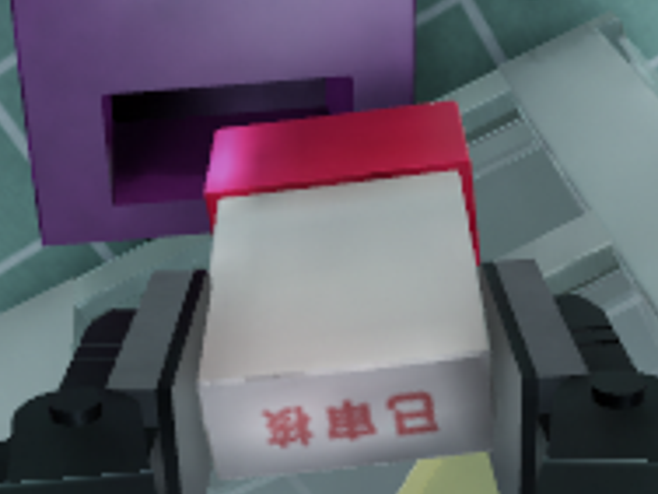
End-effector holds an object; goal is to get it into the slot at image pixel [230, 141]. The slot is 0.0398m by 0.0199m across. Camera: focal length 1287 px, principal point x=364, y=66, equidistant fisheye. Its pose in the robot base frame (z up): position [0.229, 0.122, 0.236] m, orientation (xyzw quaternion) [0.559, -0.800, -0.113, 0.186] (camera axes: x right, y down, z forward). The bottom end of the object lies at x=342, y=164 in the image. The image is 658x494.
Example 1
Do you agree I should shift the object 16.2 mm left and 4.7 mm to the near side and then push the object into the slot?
Not yet. Swing the object's tail end 8° right and 2° to the far side, pivoting on its leading end. Twist it 7° clockwise, as seen from its tail end. Then make that move, and push it straight in.
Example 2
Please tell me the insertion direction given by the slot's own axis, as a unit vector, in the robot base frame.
[0.00, 0.00, -1.00]
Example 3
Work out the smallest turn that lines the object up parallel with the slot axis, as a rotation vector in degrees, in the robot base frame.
[8, -3, 0]
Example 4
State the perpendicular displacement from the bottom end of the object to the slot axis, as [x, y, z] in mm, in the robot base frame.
[6.5, 15.6, 0.0]
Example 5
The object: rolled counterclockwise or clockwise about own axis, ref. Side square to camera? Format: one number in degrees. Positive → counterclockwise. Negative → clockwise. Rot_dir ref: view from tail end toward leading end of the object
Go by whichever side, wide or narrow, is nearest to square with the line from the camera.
6
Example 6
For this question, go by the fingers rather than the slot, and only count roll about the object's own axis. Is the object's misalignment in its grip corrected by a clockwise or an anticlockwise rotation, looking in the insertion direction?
Clockwise
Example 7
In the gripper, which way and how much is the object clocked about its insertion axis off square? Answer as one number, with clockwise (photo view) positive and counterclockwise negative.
-6°
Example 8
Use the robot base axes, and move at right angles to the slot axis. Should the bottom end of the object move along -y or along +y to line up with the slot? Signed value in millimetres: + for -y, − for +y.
-15.6
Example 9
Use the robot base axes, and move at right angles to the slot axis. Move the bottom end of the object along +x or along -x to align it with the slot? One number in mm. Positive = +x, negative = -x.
6.5
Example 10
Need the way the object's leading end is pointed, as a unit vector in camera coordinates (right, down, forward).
[-0.03, -0.39, 0.92]
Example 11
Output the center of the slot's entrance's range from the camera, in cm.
20.6 cm
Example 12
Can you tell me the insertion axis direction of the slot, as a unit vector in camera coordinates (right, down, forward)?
[-0.17, -0.39, 0.91]
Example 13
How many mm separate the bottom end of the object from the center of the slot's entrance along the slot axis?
7.9 mm
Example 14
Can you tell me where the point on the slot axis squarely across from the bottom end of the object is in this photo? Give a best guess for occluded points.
x=234, y=164
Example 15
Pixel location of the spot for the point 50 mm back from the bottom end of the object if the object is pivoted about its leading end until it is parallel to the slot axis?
x=407, y=349
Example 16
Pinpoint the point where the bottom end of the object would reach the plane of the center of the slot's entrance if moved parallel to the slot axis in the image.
x=335, y=141
